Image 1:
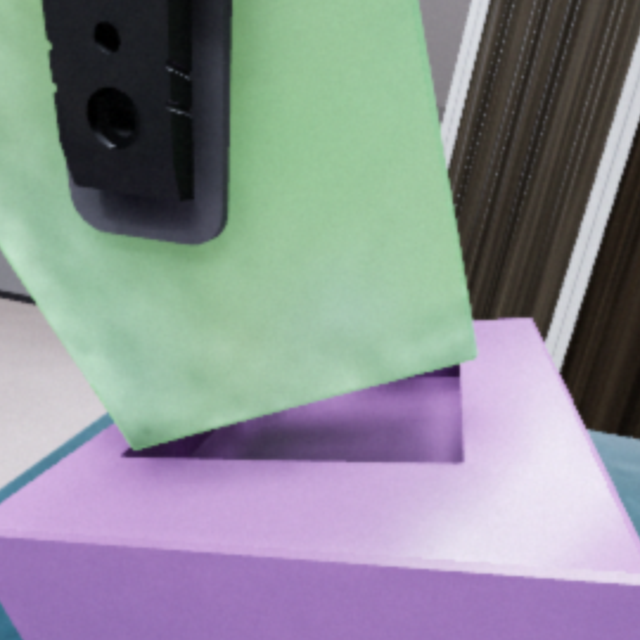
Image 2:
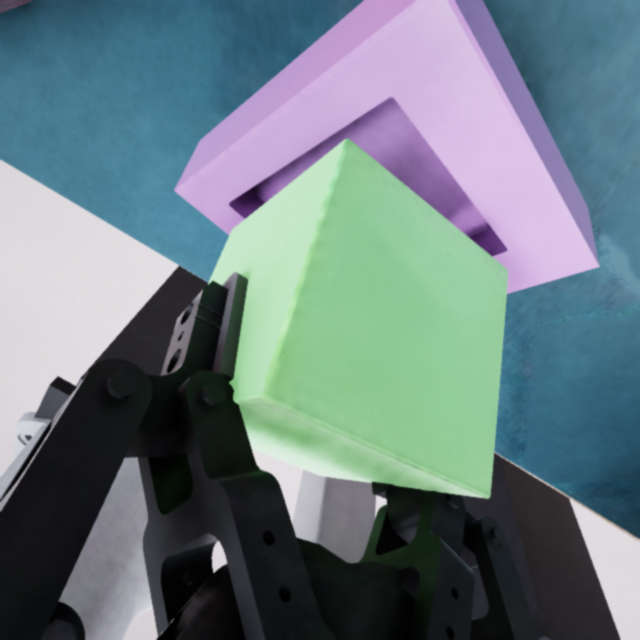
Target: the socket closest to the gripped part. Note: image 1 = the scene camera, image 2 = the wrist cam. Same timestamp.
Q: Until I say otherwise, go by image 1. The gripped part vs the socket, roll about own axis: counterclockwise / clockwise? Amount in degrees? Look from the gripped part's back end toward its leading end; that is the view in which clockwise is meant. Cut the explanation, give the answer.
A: 10° counterclockwise
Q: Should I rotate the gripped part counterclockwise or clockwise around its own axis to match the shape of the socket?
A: clockwise
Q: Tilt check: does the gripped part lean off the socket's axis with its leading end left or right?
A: right
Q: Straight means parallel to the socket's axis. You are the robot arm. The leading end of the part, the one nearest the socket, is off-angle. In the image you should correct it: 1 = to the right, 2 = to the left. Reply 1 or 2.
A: 2
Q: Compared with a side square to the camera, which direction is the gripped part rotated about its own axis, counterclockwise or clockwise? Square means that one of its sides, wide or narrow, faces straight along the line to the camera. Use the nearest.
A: clockwise
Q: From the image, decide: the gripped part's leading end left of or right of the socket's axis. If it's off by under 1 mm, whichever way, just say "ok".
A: ok
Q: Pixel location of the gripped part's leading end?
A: (314, 347)
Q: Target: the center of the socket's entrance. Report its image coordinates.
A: (321, 384)
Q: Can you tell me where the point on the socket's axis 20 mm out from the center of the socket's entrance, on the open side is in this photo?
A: (308, 309)
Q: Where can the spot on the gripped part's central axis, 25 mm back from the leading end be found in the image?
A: (278, 250)
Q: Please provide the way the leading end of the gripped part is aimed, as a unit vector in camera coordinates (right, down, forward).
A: [0.30, 0.88, 0.38]
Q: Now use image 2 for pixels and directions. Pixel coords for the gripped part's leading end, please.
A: (360, 247)
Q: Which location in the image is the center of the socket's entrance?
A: (365, 226)
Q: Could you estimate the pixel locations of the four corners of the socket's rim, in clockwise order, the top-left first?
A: (227, 203), (395, 92), (508, 250), (347, 307)
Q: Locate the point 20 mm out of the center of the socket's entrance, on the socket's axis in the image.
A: (357, 269)
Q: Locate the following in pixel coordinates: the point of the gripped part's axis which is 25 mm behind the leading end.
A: (341, 310)
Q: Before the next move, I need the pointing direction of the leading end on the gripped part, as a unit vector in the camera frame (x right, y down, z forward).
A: [0.28, -0.87, 0.41]
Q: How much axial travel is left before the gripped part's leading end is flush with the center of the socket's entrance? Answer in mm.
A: 10.1 mm
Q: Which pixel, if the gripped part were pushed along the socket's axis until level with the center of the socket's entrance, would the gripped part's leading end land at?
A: (363, 226)
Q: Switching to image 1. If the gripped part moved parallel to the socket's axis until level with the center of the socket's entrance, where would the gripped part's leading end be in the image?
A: (320, 383)
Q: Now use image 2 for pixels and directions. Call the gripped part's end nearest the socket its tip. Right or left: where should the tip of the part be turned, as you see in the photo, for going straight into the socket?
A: left
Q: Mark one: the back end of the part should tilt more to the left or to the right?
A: right
